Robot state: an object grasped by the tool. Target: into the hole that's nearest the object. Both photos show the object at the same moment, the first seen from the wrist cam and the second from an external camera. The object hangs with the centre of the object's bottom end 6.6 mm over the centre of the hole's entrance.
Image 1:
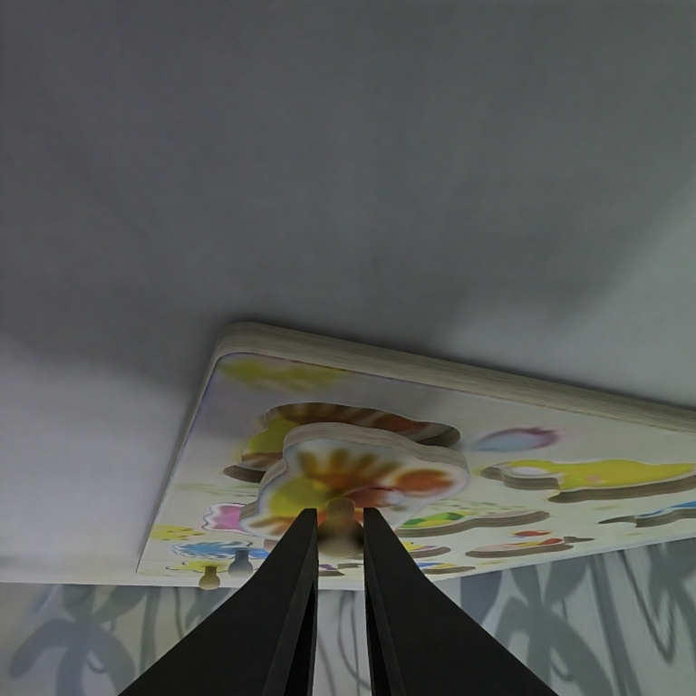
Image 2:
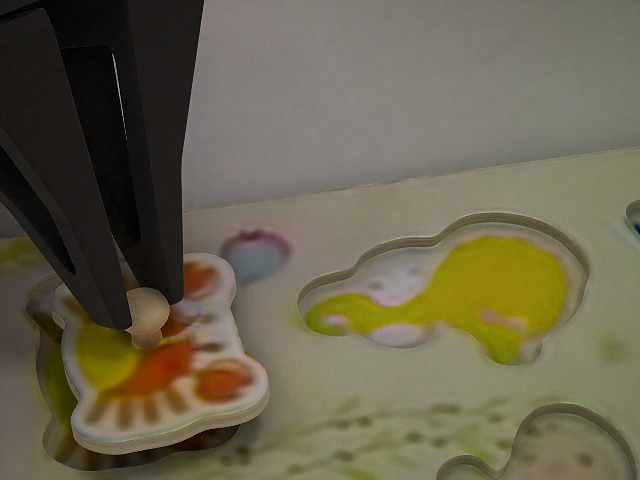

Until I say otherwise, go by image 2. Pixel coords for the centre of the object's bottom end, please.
(157, 352)
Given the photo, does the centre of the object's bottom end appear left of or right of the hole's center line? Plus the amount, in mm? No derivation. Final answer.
right, 6.0 mm
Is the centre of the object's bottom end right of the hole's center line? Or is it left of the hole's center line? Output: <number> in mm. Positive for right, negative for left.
+6.0
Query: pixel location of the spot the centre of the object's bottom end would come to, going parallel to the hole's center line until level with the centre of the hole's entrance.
(158, 371)
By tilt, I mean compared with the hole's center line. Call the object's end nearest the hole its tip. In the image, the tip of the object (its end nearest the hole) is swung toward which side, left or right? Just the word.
right
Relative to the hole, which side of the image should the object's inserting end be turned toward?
Left
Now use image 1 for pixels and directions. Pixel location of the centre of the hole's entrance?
(333, 456)
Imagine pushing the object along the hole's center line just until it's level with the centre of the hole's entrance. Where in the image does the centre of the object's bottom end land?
(346, 464)
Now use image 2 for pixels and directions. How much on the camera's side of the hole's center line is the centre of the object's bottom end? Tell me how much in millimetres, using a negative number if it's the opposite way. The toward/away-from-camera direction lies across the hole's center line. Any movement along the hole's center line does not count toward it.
+4.1
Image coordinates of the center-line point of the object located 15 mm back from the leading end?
(149, 302)
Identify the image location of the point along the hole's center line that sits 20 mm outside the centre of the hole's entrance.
(128, 301)
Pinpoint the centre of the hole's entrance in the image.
(131, 358)
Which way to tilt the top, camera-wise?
Toward the camera.
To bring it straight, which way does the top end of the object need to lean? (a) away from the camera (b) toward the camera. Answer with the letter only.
b
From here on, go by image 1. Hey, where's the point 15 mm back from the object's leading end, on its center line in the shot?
(346, 554)
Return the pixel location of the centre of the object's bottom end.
(346, 491)
